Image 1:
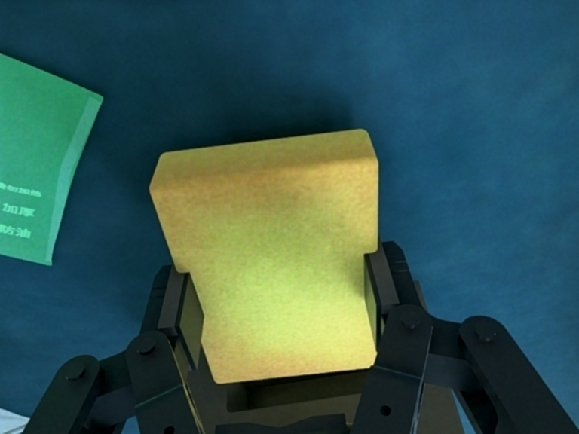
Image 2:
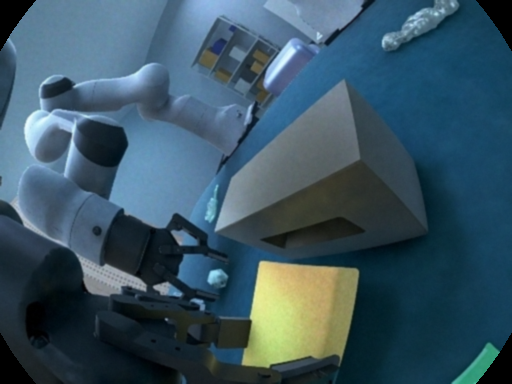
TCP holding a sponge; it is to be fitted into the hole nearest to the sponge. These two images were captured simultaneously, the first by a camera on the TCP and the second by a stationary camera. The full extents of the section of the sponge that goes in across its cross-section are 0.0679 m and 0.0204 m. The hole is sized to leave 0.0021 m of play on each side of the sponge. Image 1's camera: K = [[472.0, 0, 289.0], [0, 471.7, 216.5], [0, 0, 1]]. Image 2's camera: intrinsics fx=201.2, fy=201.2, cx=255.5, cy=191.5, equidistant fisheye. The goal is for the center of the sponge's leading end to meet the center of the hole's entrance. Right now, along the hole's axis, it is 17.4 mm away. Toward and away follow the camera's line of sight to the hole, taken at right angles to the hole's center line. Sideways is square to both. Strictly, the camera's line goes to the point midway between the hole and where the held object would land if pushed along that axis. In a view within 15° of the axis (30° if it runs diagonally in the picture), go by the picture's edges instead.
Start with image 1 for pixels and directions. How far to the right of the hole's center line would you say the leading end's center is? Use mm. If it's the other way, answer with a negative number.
0
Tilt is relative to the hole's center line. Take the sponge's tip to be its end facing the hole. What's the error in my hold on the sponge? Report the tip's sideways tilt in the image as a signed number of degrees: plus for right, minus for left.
-9°
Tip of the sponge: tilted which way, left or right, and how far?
9° to the left
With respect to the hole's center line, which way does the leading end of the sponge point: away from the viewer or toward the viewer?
toward
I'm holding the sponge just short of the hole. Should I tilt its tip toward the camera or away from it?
Away from the camera.
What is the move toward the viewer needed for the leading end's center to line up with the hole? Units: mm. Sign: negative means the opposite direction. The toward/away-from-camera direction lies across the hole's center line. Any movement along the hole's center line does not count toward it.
0
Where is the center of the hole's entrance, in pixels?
[303, 374]
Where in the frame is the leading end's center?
[294, 356]
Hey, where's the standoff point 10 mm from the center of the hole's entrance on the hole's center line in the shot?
[298, 364]
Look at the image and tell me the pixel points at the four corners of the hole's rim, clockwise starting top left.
[228, 361], [377, 337], [388, 389], [226, 413]
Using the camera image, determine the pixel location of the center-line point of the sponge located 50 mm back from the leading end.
[278, 273]
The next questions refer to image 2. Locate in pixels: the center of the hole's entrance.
[305, 237]
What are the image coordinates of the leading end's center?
[302, 265]
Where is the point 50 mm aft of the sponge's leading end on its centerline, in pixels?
[289, 344]
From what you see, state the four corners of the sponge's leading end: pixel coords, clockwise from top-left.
[258, 260], [360, 268], [336, 266], [282, 263]
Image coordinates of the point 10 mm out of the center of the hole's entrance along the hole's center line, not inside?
[303, 253]
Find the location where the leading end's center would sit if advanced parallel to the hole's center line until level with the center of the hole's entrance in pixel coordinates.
[306, 237]
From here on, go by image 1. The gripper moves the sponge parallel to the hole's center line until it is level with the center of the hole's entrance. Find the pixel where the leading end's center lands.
[302, 374]
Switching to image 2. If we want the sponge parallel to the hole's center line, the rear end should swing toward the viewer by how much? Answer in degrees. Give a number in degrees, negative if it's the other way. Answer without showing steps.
+10
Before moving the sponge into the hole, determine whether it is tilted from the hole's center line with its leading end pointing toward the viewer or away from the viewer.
toward
